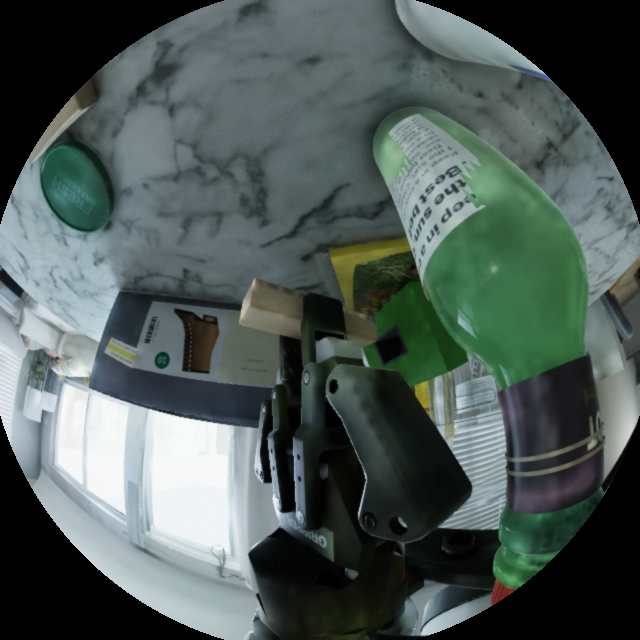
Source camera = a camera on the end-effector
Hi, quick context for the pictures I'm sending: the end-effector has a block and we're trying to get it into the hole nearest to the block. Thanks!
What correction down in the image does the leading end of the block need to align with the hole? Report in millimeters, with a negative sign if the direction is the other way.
11.8

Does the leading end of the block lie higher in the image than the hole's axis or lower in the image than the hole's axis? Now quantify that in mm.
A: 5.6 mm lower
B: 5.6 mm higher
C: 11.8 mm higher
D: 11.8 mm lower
C

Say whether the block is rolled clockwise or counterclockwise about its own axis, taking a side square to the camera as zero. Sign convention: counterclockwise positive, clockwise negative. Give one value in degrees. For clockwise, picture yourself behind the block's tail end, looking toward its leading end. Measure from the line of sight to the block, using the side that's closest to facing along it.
27

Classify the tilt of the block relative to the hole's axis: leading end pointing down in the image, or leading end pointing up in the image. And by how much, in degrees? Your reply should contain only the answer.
20° down

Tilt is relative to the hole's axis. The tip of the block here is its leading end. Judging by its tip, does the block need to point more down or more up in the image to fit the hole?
up

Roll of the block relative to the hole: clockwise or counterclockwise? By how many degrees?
6° clockwise

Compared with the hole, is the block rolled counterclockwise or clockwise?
clockwise

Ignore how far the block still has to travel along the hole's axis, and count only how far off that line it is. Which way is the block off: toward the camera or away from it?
Toward the camera, 19.8 mm.

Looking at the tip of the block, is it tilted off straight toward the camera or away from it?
Away

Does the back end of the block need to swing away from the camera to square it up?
Yes
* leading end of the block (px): [364, 335]
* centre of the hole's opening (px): [389, 346]
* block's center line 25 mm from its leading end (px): [330, 326]
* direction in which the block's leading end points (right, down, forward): [0.87, 0.23, 0.44]
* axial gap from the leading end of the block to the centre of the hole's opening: 34.6 mm
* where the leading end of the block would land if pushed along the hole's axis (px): [402, 327]
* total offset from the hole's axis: 23.0 mm
